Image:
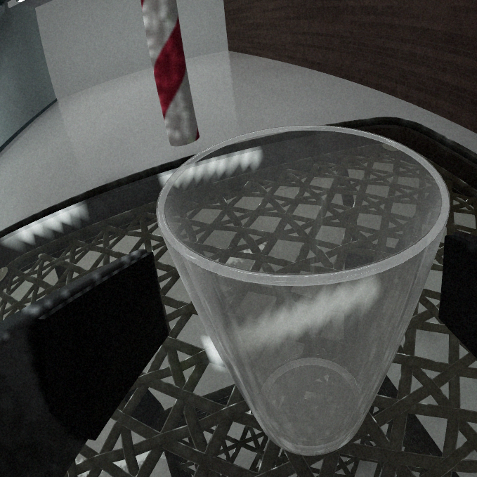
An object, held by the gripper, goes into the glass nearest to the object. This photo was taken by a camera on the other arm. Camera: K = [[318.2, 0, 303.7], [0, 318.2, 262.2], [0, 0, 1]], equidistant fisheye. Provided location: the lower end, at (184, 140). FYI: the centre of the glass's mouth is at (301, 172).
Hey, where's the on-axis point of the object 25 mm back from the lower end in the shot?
(162, 26)
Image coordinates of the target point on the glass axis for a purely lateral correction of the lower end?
(300, 142)
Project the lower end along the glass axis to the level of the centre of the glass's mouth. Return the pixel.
(190, 166)
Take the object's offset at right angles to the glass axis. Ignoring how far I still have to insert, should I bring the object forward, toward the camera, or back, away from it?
I should bring it forward.
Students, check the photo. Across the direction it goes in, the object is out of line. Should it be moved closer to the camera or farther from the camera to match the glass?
Closer
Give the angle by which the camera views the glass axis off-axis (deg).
62 deg
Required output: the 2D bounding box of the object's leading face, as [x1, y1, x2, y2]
[170, 134, 199, 146]
